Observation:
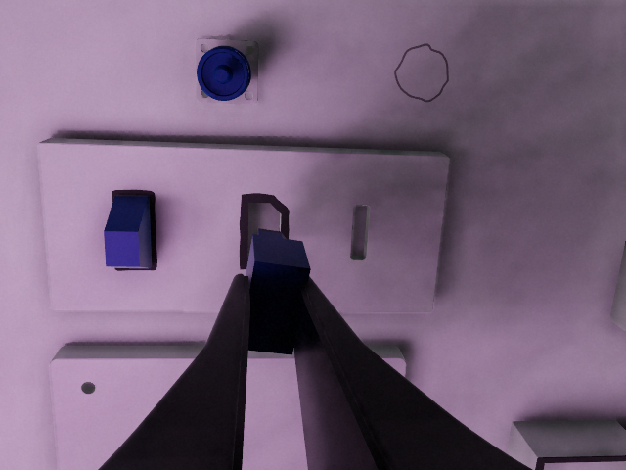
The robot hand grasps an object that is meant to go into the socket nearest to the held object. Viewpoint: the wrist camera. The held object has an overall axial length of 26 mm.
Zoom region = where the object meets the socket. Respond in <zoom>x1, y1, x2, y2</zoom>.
<zoom>190, 170, 360, 340</zoom>
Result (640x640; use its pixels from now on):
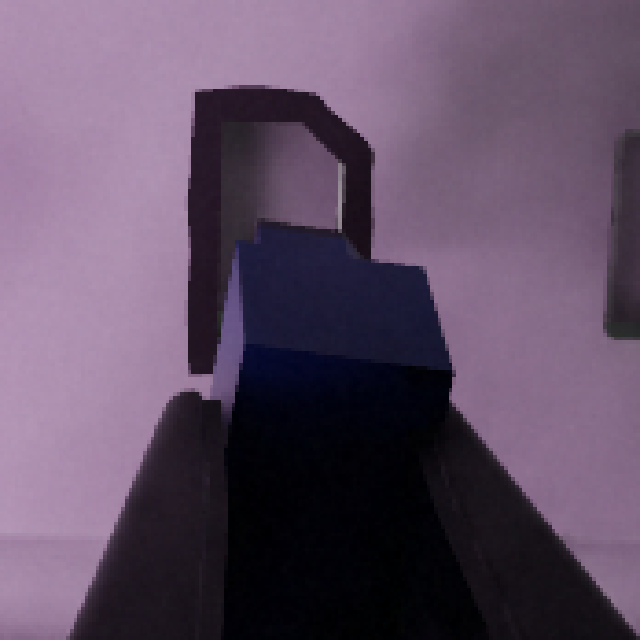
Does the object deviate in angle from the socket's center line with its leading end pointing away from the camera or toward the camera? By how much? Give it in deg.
4 degrees toward
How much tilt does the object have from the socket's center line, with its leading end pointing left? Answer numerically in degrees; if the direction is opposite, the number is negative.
1
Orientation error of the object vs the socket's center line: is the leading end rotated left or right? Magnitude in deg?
1 degree left
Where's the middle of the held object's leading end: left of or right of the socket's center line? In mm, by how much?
0.5 mm right
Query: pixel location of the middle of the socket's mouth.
(280, 236)
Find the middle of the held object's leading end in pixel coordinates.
(294, 341)
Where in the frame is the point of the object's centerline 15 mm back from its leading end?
(306, 438)
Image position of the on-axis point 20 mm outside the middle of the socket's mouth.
(285, 318)
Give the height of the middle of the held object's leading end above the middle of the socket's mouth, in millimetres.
24.7
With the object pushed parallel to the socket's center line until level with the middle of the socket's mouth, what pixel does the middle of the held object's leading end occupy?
(287, 237)
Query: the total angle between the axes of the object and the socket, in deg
4
